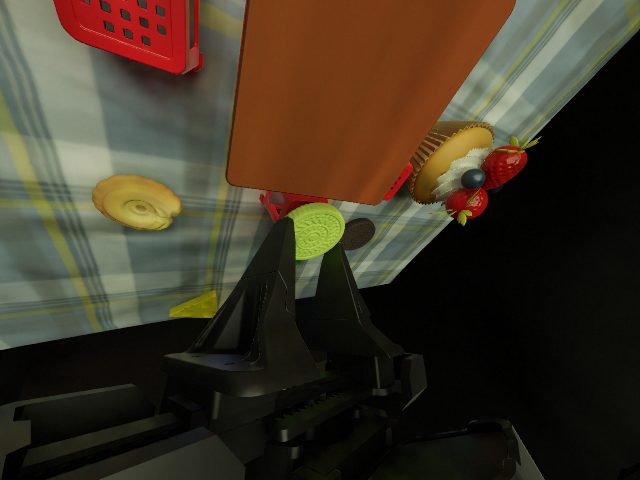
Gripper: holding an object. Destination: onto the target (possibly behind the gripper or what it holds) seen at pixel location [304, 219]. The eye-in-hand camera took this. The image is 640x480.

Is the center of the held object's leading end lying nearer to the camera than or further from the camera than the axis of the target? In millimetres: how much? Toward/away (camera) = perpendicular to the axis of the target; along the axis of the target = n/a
1.8 mm further
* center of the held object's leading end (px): x=309, y=229
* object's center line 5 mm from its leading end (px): x=311, y=235
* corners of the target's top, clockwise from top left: x=290, y=198, x=331, y=203, x=315, y=235, x=277, y=233
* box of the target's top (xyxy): [277, 198, 331, 235]
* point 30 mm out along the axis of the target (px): x=320, y=254
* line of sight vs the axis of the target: 46 degrees
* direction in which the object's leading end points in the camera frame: [-0.35, -0.73, 0.59]
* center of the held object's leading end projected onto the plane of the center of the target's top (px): x=305, y=220
